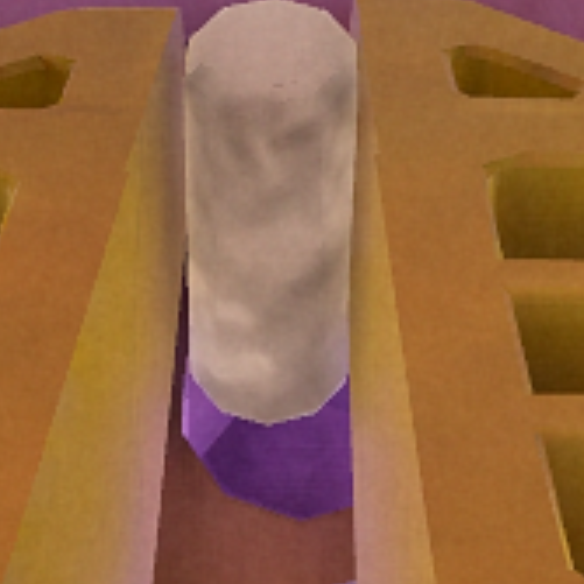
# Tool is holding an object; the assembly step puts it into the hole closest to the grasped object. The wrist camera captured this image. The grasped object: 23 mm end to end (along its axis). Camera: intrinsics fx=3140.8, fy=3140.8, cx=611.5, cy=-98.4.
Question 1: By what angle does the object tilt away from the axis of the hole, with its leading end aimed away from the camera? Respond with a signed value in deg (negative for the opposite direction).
-12.6
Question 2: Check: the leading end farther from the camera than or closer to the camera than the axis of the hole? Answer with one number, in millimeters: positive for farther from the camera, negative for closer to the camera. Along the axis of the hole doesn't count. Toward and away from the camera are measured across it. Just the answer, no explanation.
+0.4
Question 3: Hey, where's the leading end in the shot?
[270, 371]
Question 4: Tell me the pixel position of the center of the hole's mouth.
[305, 398]
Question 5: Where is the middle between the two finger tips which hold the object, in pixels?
[276, 116]
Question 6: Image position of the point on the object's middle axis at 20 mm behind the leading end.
[272, 93]
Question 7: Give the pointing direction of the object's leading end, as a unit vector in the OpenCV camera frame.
[-0.08, 0.72, 0.69]
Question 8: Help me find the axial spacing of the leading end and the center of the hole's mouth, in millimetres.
2.2 mm
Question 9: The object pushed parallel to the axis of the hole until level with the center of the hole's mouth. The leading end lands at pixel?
[270, 391]
